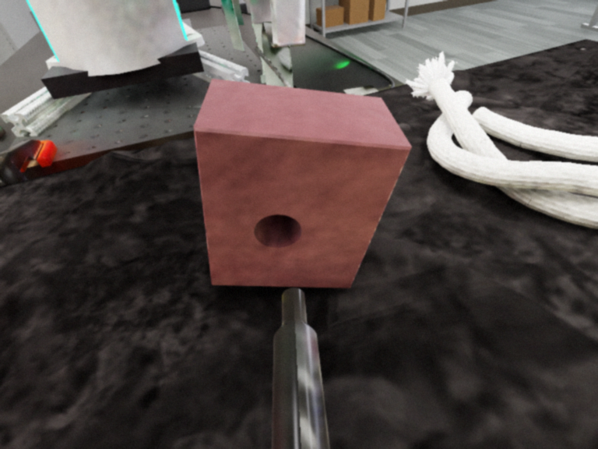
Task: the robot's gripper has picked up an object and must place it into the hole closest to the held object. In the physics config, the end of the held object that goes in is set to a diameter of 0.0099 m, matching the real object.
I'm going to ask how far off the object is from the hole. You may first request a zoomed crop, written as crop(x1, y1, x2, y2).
crop(170, 139, 480, 449)
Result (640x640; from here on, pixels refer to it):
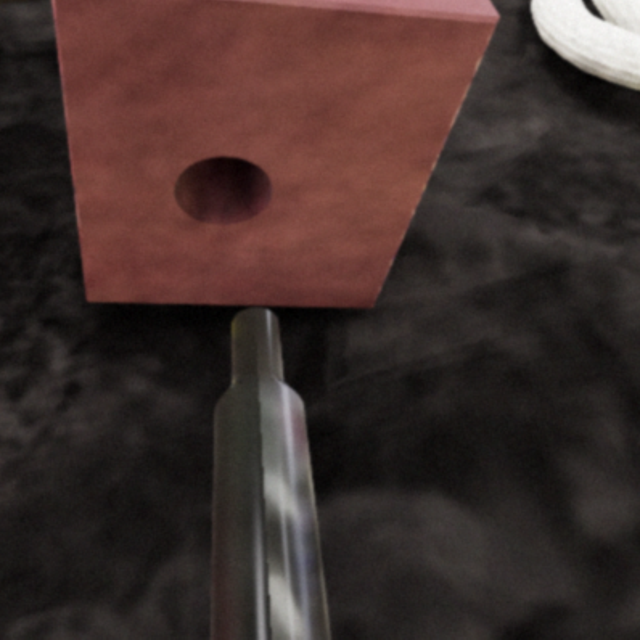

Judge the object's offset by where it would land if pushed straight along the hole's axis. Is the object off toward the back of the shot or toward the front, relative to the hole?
Toward the front

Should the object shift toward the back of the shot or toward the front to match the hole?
Toward the back

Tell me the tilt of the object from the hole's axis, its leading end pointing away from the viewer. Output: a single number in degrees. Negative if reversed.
+11
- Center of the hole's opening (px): (223, 192)
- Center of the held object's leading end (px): (255, 323)
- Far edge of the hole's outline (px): (225, 224)
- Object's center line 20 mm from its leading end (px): (262, 469)
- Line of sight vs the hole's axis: 46°
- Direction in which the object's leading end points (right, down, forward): [-0.05, -0.56, 0.83]
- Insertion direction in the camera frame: [-0.06, -0.70, 0.71]
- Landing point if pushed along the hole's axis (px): (247, 183)
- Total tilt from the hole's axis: 11°
